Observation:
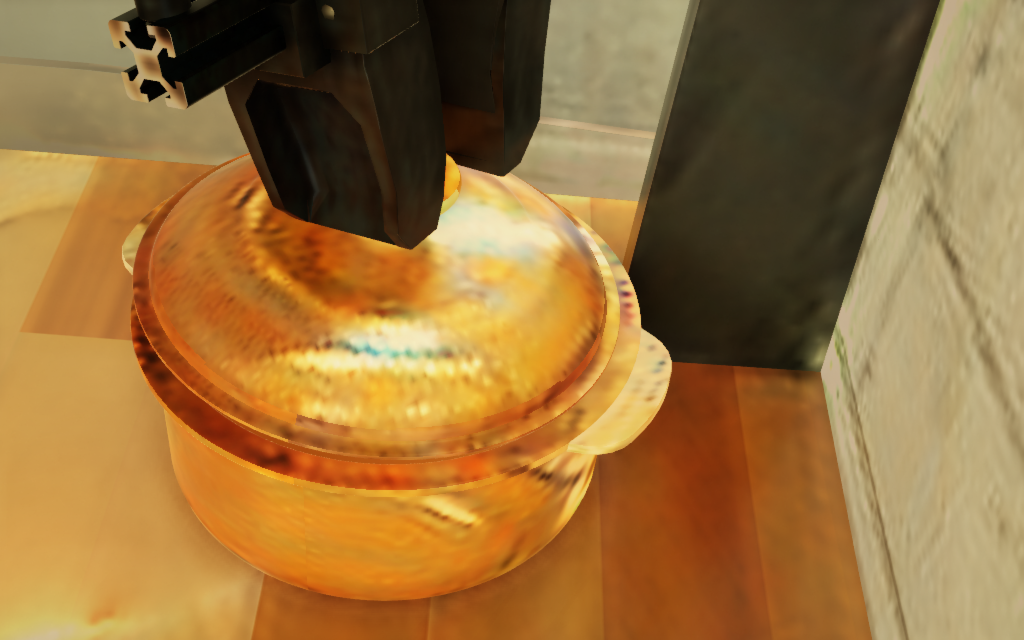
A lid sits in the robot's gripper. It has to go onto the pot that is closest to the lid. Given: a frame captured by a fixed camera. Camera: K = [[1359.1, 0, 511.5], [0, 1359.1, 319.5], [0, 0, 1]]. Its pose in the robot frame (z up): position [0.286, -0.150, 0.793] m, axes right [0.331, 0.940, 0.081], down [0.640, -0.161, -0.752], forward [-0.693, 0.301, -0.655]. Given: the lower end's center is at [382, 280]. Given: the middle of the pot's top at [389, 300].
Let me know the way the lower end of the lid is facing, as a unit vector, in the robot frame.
[-0.03, -0.06, -1.00]
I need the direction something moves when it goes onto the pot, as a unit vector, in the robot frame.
[0.00, 0.00, -1.00]
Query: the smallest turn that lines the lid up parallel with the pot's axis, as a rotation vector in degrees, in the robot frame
[4, -2, 0]
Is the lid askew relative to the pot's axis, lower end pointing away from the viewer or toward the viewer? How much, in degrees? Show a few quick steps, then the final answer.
Lower end at [382, 280]
10 mm back along its center line: [387, 236]
If it were straight, that would be at [383, 235]
The difference has a component of 0.5 px toward the viewer
At about 3.61 px/mm, that's 0.5 / 3.61 = 0.1 mm
Its top leans asin(0.1 / 10) = 1° that way, so its lower end points away from the viewer
Answer: Away, 1°
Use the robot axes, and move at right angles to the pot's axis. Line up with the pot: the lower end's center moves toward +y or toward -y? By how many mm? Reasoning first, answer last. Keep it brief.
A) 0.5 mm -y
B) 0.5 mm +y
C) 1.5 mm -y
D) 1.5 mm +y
Move to the right ≈ 1.4 mm, along [0.28, 0.96, 0.00]
Move away from the viewer ≈ 0.7 mm, along [-0.96, 0.28, 0.00]
y: 1.4 × 0.96 + 0.7 × 0.28 = 1.5 mm
Answer: D
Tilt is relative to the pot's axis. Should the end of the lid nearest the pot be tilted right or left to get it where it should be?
right
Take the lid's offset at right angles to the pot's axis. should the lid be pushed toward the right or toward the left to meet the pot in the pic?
toward the right
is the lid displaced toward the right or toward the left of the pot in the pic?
toward the left
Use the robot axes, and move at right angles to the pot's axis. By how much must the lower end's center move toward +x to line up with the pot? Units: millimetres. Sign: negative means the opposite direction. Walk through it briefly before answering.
Move to the right ≈ 1.4 mm, along [0.28, 0.96, 0.00]
Move away from the viewer ≈ 0.7 mm, along [-0.96, 0.28, 0.00]
x: 1.4 × 0.28 + 0.7 × -0.96 = -0.3 mm
Answer: -0.3
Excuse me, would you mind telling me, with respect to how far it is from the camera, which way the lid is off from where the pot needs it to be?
Too near the camera
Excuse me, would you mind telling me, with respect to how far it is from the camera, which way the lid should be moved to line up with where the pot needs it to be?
Farther from the camera
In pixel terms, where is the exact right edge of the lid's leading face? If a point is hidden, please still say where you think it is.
[618, 300]
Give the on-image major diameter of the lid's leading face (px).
489 px
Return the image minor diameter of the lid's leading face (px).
316 px
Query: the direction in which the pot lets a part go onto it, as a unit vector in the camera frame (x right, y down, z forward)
[-0.08, 0.75, 0.65]
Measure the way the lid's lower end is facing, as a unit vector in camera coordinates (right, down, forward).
[-0.15, 0.74, 0.66]
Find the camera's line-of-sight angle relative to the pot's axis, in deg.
50°
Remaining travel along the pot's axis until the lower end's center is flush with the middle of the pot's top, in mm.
4.9 mm
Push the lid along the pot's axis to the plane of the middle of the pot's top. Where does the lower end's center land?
[382, 302]
